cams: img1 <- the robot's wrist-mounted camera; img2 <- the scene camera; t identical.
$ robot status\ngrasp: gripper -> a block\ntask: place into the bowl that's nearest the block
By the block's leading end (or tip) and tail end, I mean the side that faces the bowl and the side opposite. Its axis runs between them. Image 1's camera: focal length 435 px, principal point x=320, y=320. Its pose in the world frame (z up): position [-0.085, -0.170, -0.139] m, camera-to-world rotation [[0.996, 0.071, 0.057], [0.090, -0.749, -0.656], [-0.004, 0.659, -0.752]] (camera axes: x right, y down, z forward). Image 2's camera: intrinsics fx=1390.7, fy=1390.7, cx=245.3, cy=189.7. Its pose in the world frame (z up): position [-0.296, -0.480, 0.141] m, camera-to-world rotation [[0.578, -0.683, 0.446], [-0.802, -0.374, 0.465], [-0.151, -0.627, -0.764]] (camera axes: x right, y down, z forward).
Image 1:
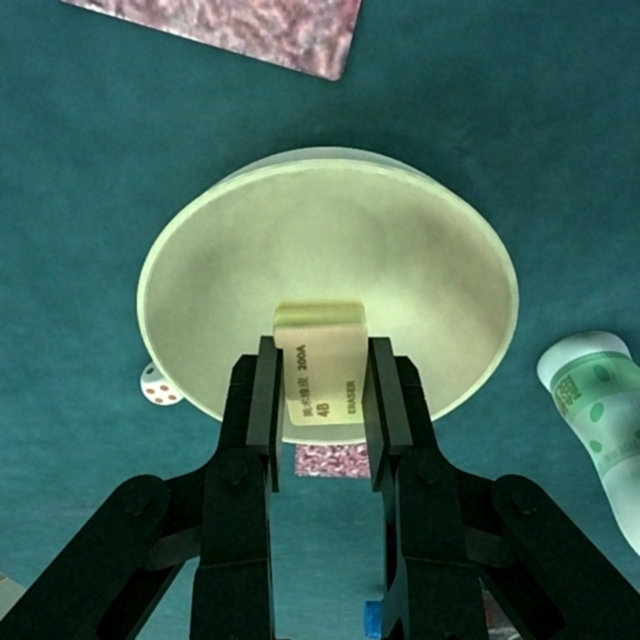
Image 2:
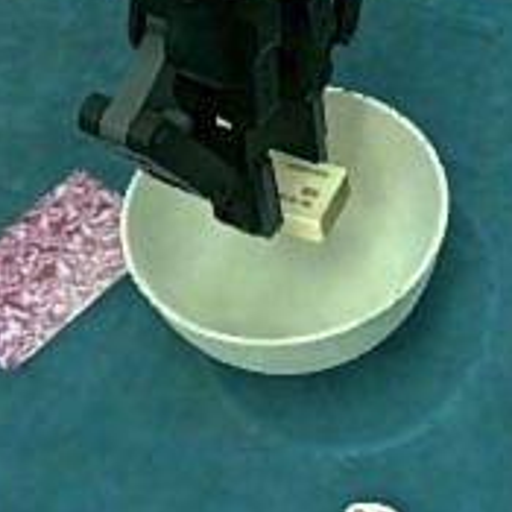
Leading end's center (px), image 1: x=324, y=350
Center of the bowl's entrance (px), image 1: x=326, y=342
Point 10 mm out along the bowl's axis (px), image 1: x=327, y=366
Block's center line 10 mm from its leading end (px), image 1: x=324, y=374
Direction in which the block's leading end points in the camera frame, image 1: [-0.01, -0.64, 0.77]
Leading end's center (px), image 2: x=283, y=203
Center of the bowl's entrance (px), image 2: x=281, y=204
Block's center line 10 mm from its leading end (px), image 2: x=278, y=185
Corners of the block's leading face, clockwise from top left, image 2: x=245, y=163, x=353, y=192, x=323, y=246, x=213, y=215
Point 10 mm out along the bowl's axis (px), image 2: x=277, y=186
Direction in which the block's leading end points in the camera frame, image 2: [0.16, 0.64, 0.75]
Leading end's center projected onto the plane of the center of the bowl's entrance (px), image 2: x=283, y=207
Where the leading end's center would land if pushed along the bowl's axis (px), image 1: x=324, y=345
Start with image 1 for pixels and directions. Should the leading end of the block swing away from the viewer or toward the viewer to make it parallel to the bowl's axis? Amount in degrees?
Toward, 1.3 degrees
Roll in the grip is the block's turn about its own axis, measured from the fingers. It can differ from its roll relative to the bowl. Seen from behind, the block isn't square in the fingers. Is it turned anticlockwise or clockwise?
anticlockwise
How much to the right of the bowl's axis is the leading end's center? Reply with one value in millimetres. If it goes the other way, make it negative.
-0.9
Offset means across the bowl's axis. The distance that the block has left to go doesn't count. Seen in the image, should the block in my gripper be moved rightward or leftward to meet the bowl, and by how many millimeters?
Rightward, 0.9 mm
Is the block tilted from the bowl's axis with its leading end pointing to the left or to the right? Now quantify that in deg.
Left, 0.7 degrees
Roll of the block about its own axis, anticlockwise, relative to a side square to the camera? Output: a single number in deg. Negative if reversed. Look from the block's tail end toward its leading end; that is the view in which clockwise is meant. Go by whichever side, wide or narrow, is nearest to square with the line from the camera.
3.1
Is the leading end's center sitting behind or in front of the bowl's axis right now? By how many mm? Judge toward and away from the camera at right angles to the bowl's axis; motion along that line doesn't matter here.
Behind, 1.3 mm
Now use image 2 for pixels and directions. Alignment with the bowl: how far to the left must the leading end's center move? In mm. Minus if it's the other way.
0.5
